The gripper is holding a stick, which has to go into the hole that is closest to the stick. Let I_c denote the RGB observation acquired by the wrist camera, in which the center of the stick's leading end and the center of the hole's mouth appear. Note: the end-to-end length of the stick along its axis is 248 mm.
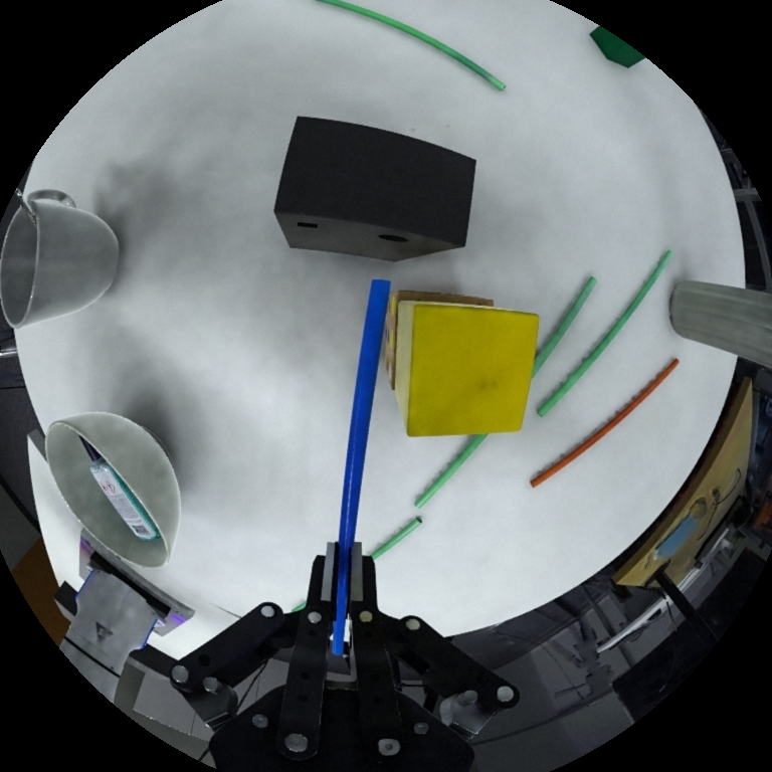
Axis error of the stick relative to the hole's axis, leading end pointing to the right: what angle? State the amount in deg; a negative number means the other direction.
0

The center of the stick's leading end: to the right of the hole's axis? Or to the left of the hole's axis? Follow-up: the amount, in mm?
left, 2.2 mm

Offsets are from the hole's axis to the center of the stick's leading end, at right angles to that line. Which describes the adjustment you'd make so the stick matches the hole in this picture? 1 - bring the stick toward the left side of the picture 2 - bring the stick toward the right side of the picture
2

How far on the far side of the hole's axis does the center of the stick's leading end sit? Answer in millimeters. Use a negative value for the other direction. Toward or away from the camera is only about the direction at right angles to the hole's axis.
-2.1

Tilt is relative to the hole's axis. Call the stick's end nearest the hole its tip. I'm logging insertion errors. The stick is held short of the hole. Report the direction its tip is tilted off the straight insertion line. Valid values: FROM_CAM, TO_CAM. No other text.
FROM_CAM

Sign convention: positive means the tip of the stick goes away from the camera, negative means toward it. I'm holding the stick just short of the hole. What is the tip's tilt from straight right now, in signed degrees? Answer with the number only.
8

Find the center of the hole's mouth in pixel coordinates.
(393, 238)

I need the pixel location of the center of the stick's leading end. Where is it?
(381, 280)

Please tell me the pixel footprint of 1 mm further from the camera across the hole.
0.5

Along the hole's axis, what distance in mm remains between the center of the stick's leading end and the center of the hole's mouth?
18.5 mm

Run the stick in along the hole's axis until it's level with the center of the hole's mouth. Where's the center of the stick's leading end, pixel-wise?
(388, 236)
